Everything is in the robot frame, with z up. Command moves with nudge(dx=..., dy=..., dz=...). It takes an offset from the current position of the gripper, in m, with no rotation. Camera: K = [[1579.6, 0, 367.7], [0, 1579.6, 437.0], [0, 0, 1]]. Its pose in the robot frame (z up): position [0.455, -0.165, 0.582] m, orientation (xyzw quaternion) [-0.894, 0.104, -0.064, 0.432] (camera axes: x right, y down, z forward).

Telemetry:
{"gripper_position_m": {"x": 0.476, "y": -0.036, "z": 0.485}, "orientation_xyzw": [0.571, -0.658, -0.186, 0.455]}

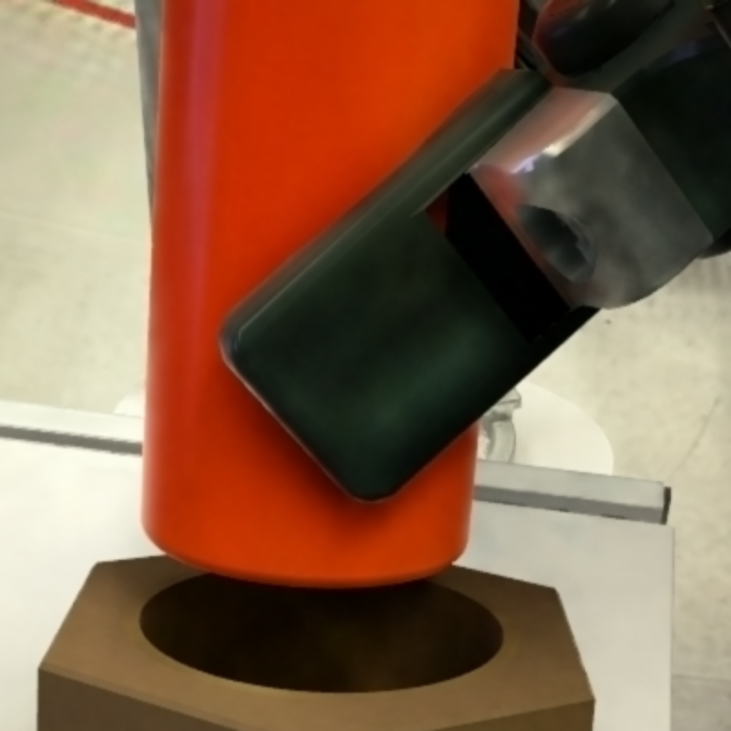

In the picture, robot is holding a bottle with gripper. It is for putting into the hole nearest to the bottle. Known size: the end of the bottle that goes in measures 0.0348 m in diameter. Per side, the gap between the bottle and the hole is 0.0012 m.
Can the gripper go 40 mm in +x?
nudge(dx=0.040, dy=0.000, dz=0.000)
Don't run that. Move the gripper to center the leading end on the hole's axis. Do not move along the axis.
nudge(dx=0.001, dy=-0.007, dz=0.003)
